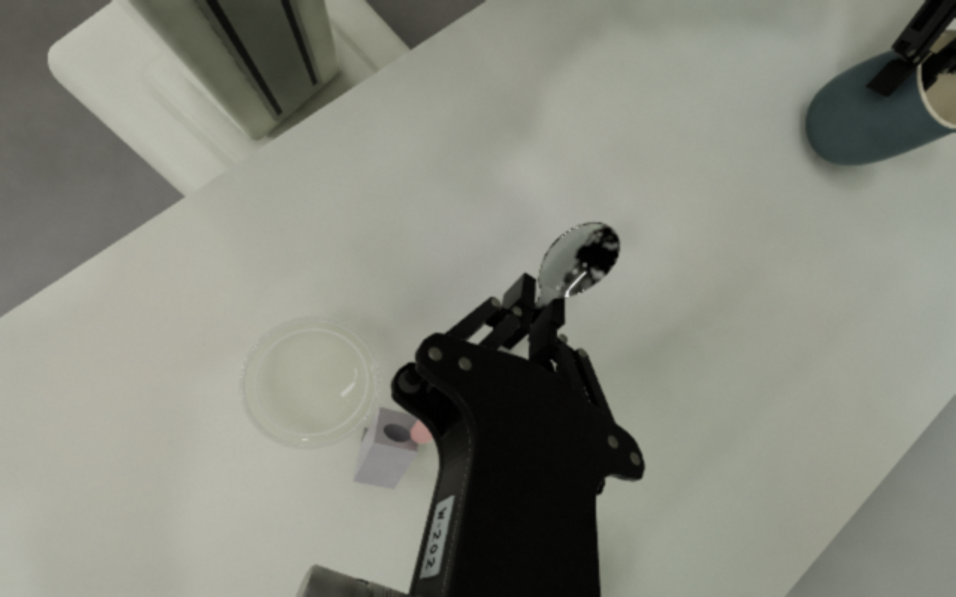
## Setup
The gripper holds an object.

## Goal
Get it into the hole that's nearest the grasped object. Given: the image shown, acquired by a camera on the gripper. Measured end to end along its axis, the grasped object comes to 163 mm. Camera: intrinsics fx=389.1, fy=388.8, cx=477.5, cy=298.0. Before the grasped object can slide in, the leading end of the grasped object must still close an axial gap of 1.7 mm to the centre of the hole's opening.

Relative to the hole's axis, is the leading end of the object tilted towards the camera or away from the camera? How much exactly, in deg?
Away, 2.5°
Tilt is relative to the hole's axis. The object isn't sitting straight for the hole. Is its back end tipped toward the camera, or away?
Toward
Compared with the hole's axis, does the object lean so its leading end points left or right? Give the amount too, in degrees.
Left, 7.6°
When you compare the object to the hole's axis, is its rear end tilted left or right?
Right
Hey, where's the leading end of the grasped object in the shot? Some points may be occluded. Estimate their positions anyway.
(417, 439)
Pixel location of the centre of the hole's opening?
(397, 433)
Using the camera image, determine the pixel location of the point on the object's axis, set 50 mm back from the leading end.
(460, 393)
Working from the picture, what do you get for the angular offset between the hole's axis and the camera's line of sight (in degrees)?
39.3°
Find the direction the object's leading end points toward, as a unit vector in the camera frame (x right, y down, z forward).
[-0.53, 0.67, 0.52]
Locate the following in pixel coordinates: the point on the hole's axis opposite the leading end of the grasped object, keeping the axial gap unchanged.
(398, 431)
